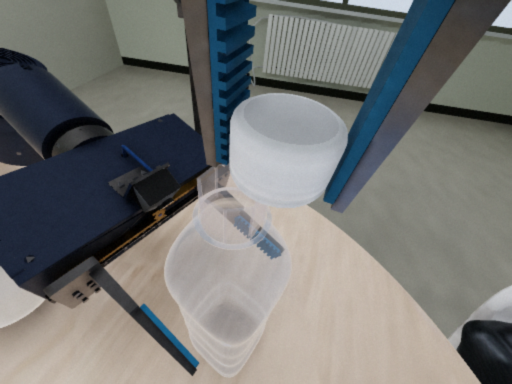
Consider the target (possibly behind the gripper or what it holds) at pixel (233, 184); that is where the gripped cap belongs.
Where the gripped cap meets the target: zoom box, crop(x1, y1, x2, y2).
crop(110, 0, 400, 290)
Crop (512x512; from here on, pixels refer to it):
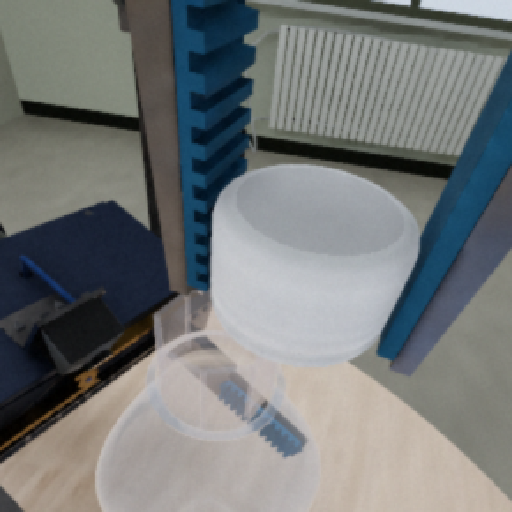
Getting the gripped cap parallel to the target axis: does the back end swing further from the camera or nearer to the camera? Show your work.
If it were straight, the gripped cap would be seen about 51° from end-on
It's seen about 48° from end-on
Its back end leans 51 - 48 = 3° nearer to the camera, so its bottom points further from the camera
Answer: further
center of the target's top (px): (218, 326)
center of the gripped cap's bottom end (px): (295, 308)
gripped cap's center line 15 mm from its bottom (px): (311, 242)
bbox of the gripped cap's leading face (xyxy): [214, 259, 376, 373]
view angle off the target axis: 47 deg
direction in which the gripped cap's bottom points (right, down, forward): [-0.10, 0.67, 0.74]
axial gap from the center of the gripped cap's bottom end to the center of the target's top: 7.6 mm
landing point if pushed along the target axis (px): (289, 335)
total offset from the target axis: 15.0 mm
